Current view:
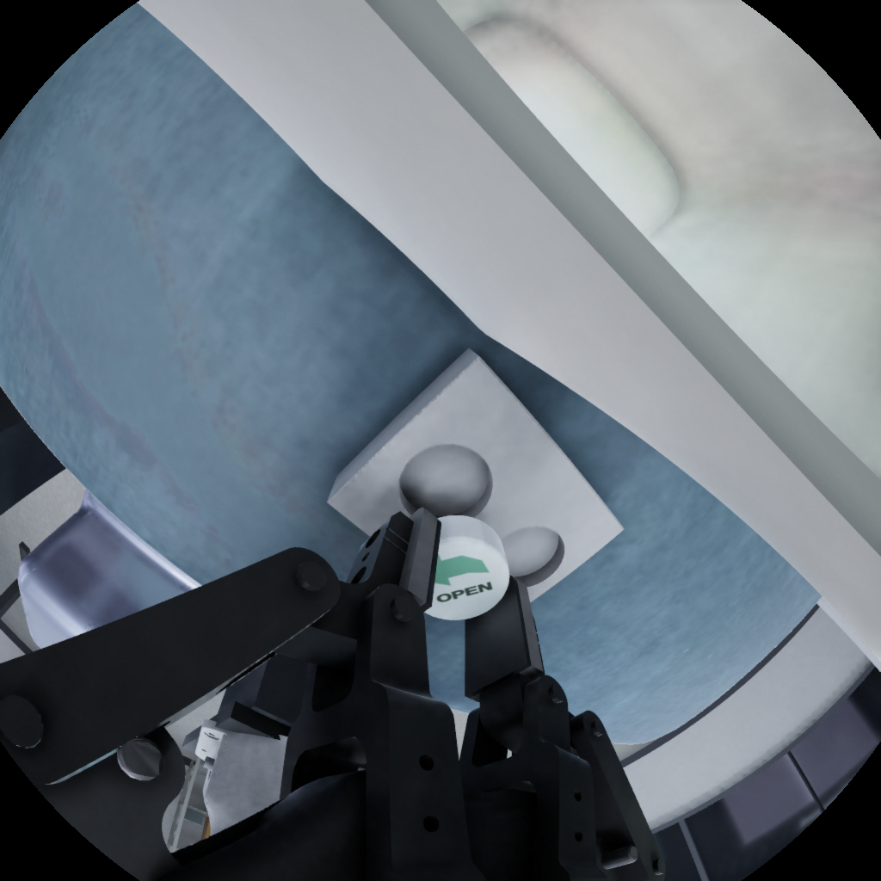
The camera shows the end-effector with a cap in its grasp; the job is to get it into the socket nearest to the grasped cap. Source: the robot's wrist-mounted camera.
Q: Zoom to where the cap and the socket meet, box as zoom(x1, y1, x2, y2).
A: zoom(320, 390, 540, 610)
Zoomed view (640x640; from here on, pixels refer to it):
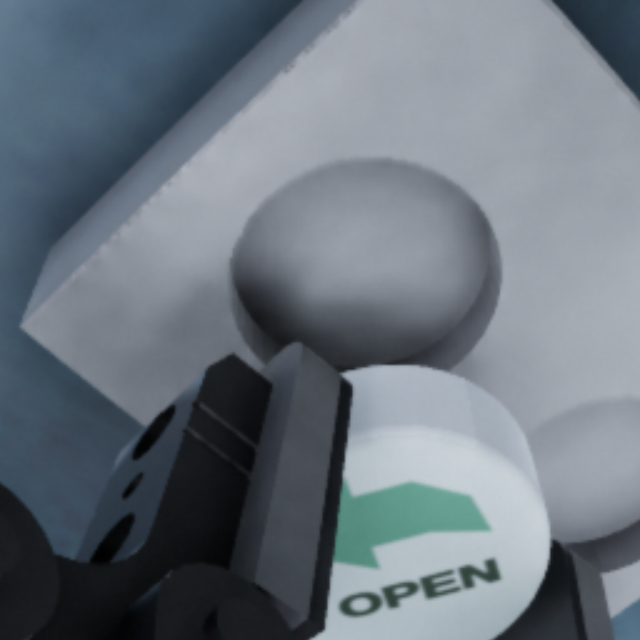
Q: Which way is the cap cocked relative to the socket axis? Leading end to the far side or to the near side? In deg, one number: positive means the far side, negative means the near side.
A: 6.0
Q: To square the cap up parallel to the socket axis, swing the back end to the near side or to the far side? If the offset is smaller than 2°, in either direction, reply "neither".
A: Far side
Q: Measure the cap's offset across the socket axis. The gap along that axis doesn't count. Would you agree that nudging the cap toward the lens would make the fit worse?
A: No
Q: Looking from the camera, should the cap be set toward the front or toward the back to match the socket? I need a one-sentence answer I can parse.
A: It should be set toward the front.
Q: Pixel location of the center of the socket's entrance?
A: [366, 285]
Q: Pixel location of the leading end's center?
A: [391, 489]
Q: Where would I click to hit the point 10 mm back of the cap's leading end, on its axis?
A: [396, 541]
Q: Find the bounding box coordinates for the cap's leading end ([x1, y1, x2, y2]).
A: [248, 363, 532, 597]
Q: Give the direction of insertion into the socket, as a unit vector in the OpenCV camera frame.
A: [-0.07, -0.35, 0.93]
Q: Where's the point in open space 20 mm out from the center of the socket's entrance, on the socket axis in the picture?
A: [381, 369]
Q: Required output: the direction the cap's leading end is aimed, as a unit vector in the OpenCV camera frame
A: [-0.01, -0.26, 0.96]
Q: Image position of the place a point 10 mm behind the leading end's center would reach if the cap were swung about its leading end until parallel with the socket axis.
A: [401, 548]
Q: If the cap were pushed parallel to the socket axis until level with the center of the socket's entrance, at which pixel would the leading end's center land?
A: [370, 364]
